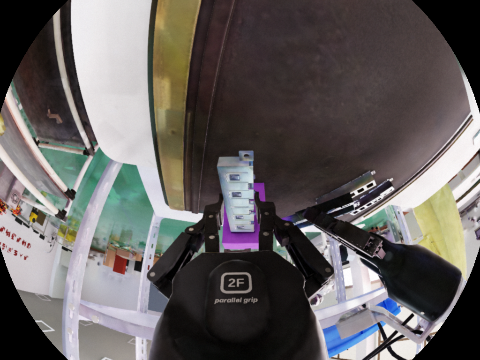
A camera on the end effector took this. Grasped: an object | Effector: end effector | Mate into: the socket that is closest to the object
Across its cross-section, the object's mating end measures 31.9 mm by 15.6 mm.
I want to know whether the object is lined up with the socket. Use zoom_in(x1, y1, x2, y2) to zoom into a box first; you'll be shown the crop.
zoom_in(190, 160, 290, 260)
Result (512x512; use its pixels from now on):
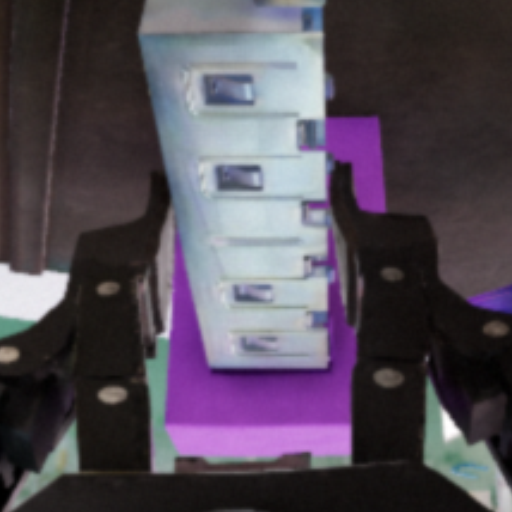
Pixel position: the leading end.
(269, 347)
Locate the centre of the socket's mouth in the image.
(269, 343)
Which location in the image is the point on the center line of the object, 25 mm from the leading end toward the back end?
(265, 294)
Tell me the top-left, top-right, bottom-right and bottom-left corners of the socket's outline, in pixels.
(207, 312), (332, 311), (333, 374), (204, 375)
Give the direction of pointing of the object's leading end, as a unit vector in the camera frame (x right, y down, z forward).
[0.05, 0.74, 0.68]
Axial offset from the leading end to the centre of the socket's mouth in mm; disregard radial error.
6.0 mm
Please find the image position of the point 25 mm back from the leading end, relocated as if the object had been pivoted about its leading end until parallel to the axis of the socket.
(265, 310)
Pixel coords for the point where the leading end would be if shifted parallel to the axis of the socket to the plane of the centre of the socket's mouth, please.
(270, 354)
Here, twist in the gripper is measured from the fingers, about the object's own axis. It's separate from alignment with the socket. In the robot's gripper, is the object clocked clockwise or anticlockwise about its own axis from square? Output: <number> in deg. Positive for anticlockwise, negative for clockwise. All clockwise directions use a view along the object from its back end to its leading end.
-3
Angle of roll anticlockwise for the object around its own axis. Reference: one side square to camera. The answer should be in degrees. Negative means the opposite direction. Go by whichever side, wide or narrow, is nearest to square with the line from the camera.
-5
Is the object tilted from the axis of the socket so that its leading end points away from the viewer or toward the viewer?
Toward
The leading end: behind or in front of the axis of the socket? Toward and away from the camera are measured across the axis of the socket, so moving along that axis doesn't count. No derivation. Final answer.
In front
